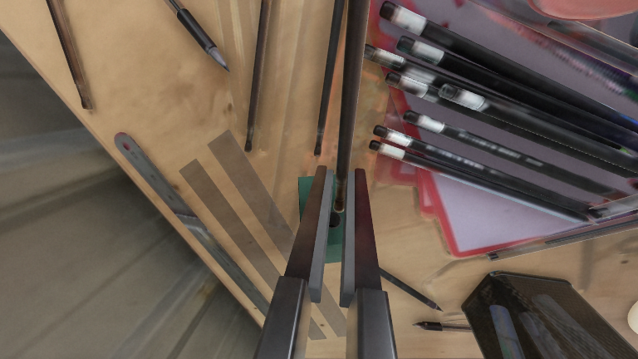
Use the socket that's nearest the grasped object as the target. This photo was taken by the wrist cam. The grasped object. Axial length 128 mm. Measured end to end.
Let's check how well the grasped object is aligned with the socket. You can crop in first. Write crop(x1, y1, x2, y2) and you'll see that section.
crop(300, 150, 400, 250)
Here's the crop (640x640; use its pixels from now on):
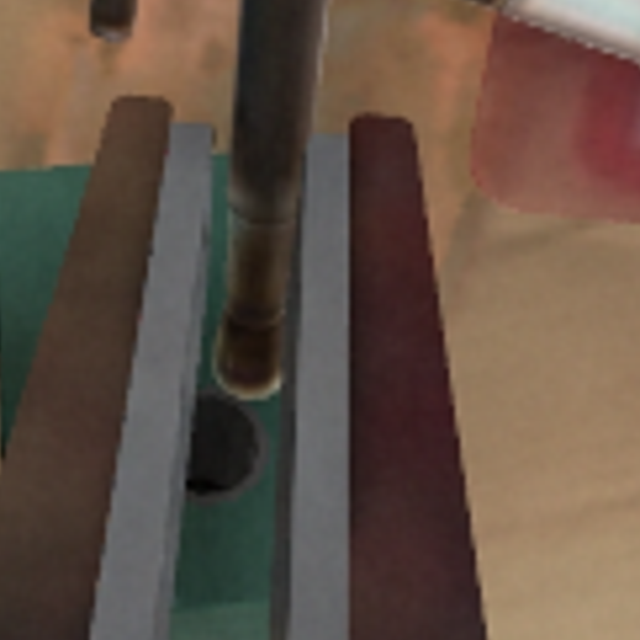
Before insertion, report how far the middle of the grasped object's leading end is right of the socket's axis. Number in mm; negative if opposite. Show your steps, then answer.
Leading end at (248,371), socket at (206,443)
Gap along the axis ≈ 9.7 mm
Pushed straight in, it lands at (239,425)
Its miss has a component of 30.5 px right
Scale that way ≈ 11.28 px/mm
Offset = 30.5 / 11.28 = 2.7 mm
=> 2.7
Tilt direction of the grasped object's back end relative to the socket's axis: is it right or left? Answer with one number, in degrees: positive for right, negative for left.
-2
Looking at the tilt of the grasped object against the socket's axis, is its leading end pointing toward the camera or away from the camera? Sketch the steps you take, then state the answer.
Leading end at (248,371)
30 mm back along its center line: (277,73)
If it were straight, that would be at (288,136)
The difference has a component of 66.8 px away from the camera
At about 11.49 px/mm, that's 66.8 / 11.49 = 5.8 mm
Its back end leans asin(5.8 / 30) = 11° that way, so its leading end points toward the camera
=> toward
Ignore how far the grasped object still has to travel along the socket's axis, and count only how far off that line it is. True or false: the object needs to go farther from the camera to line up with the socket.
False
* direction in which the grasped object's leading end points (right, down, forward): [0.01, 0.76, 0.65]
